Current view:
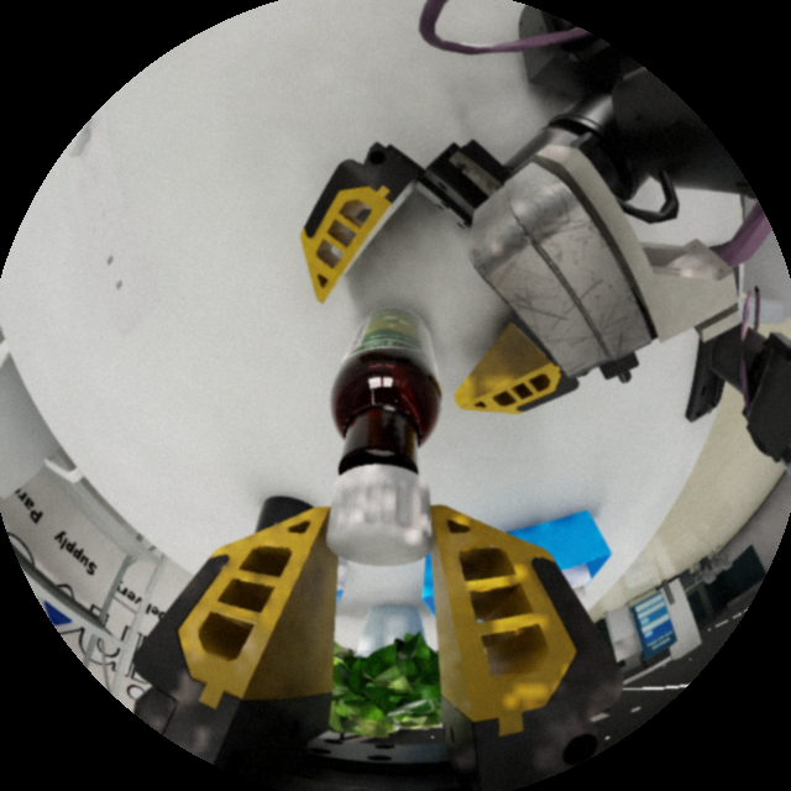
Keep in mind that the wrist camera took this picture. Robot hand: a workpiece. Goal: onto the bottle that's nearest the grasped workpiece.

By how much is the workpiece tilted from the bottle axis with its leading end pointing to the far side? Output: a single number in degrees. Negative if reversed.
-5
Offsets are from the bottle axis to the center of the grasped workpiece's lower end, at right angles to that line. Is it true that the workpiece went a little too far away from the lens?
Yes
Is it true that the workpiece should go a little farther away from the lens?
No
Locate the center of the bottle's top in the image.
(378, 475)
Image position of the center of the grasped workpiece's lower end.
(382, 493)
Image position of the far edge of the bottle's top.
(376, 499)
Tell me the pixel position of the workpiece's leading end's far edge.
(379, 515)
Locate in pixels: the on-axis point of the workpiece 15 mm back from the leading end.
(379, 536)
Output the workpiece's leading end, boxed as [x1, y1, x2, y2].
[334, 463, 430, 515]
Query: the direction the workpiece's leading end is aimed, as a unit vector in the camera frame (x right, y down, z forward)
[0.02, -0.61, 0.79]
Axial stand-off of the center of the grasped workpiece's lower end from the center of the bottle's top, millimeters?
5 mm
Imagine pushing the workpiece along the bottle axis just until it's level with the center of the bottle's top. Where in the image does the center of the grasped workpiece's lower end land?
(383, 481)
